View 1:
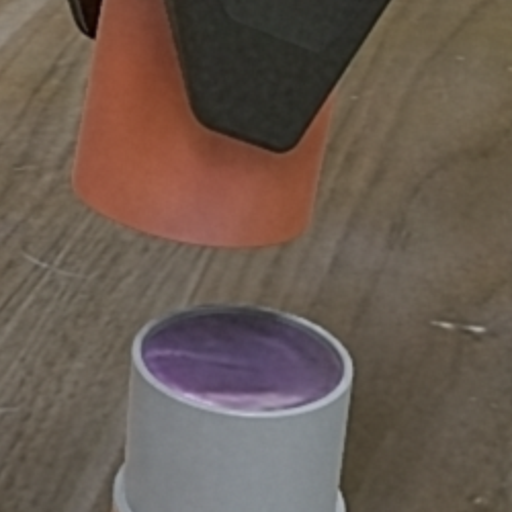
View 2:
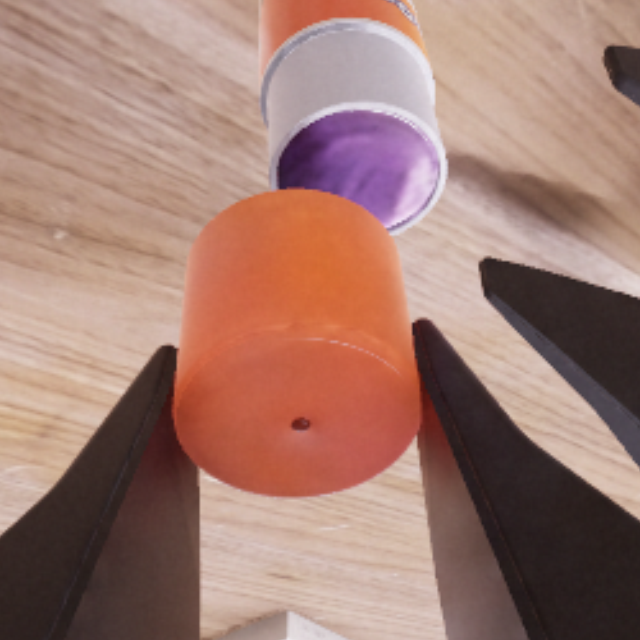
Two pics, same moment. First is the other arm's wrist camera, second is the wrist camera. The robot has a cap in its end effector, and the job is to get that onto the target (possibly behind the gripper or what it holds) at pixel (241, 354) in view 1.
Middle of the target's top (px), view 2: [358, 178]
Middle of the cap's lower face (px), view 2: [295, 278]
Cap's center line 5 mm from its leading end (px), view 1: [197, 156]
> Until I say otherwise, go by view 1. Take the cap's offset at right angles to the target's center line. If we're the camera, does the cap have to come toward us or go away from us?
toward us
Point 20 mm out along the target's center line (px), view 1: [257, 191]
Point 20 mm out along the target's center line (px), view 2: [372, 280]
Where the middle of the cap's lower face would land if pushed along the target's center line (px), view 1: [180, 318]
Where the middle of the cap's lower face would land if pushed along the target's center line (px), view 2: [291, 200]
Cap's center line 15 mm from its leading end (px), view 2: [298, 360]
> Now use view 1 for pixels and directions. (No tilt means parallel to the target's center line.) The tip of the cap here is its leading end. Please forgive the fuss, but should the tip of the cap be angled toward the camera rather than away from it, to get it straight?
No
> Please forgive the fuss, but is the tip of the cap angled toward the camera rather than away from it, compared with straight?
Yes
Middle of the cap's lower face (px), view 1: [190, 197]
